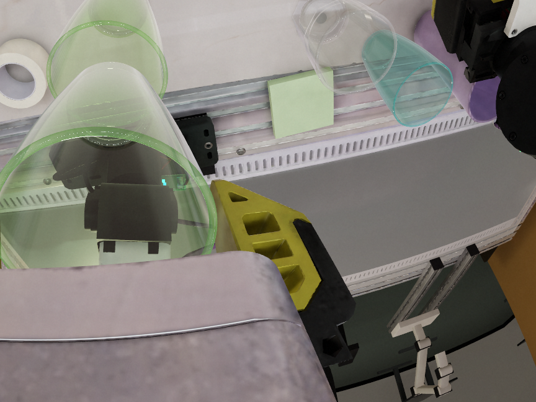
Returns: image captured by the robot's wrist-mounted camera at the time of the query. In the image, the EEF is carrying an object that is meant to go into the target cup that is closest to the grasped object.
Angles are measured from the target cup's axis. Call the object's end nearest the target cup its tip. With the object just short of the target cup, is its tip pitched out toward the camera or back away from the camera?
Back away from the camera

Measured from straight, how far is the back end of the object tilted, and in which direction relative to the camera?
15°, toward the camera

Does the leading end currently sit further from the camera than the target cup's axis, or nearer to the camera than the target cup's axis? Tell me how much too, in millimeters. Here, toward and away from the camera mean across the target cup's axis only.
Further, 14.3 mm

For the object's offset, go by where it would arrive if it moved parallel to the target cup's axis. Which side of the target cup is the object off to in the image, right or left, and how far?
Right, 5.3 mm

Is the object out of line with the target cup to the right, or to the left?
right

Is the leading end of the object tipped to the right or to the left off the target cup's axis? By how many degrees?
Left, 1°
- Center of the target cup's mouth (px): (106, 78)
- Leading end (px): (110, 104)
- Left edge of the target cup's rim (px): (49, 70)
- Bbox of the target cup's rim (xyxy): [50, 25, 164, 124]
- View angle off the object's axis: 19°
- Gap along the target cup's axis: 9.3 mm
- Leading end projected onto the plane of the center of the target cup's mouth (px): (111, 97)
